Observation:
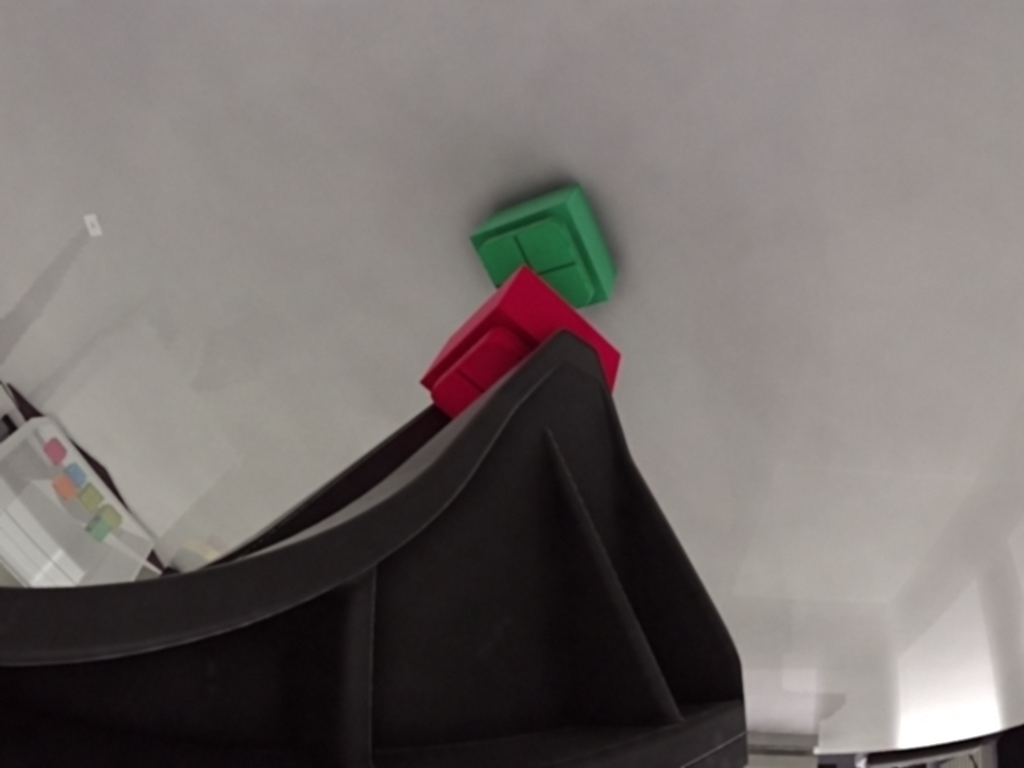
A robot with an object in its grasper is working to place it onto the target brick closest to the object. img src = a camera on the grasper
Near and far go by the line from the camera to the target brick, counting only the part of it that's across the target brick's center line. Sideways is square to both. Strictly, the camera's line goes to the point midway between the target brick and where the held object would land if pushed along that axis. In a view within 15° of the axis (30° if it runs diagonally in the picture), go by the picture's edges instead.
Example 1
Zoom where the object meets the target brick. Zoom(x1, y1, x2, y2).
zoom(410, 150, 700, 440)
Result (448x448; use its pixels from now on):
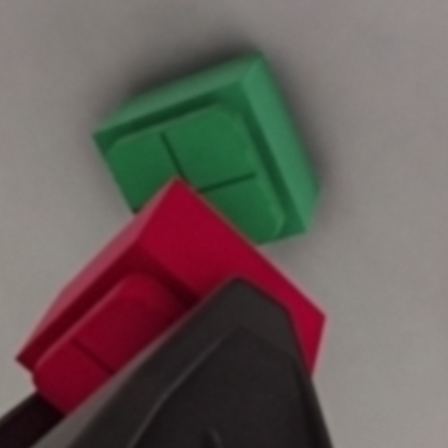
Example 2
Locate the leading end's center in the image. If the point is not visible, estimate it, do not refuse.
[188, 302]
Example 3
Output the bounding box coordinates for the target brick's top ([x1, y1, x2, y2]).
[97, 106, 285, 270]
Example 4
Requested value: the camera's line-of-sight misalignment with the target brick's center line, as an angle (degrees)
31.3°
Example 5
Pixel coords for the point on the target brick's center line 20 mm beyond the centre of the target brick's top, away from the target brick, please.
[158, 248]
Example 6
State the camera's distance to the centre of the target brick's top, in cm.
14.8 cm
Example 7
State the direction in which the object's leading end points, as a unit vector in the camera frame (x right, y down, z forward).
[0.29, -0.61, 0.74]
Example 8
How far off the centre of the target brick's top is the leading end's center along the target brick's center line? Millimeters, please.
24 mm
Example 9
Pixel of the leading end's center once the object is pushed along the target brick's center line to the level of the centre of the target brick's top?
[223, 229]
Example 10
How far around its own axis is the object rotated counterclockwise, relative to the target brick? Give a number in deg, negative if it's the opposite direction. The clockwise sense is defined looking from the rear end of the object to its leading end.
23.9
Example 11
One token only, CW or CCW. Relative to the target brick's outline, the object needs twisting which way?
CW
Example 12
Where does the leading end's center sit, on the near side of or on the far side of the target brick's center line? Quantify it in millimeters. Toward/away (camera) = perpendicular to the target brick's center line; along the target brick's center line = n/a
Far side, 3 mm
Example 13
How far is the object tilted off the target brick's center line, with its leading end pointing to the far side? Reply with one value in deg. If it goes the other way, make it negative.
0.4
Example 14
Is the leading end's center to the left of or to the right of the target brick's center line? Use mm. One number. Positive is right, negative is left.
8
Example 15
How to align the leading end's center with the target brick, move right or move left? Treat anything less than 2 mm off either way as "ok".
Left
